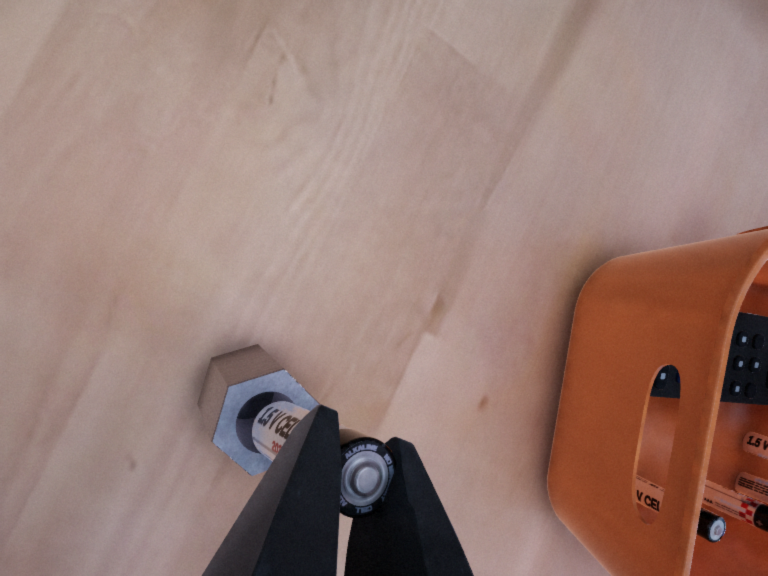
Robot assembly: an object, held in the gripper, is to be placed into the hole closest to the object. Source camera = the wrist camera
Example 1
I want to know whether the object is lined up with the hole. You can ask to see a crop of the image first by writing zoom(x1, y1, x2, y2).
zoom(130, 306, 400, 576)
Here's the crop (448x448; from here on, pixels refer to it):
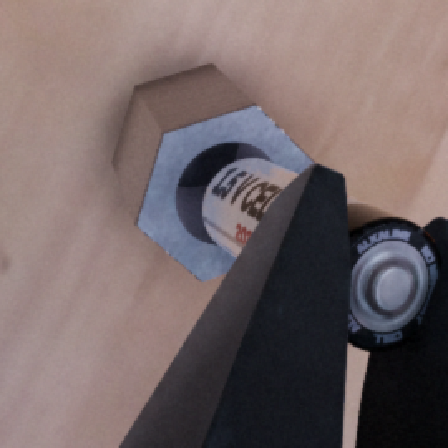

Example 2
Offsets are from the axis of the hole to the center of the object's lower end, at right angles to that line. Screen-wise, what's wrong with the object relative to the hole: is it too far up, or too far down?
It's too far up on the screen.

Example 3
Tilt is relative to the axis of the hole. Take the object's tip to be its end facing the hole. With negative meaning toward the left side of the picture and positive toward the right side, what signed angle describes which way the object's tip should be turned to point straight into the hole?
+5°

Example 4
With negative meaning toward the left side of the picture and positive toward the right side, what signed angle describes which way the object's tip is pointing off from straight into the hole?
-5°

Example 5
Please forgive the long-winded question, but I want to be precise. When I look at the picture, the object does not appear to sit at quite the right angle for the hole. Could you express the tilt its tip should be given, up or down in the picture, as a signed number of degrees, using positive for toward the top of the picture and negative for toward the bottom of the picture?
+8°

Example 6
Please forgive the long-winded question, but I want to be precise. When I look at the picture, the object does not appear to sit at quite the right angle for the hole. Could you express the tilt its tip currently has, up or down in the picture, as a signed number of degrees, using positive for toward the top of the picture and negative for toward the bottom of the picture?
-8°
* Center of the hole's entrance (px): (229,193)
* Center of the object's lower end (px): (247,204)
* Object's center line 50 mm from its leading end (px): (393,288)
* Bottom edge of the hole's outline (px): (230,244)
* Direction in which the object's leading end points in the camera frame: [-0.47, 0.04, 0.88]
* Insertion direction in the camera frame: [-0.40, -0.10, 0.91]
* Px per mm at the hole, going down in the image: 6.1

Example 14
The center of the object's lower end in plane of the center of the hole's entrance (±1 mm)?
No
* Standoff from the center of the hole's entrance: 0.9 cm
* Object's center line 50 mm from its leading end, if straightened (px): (358,358)
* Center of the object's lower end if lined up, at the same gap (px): (241,211)
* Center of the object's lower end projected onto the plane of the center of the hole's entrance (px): (234,187)
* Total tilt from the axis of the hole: 9°
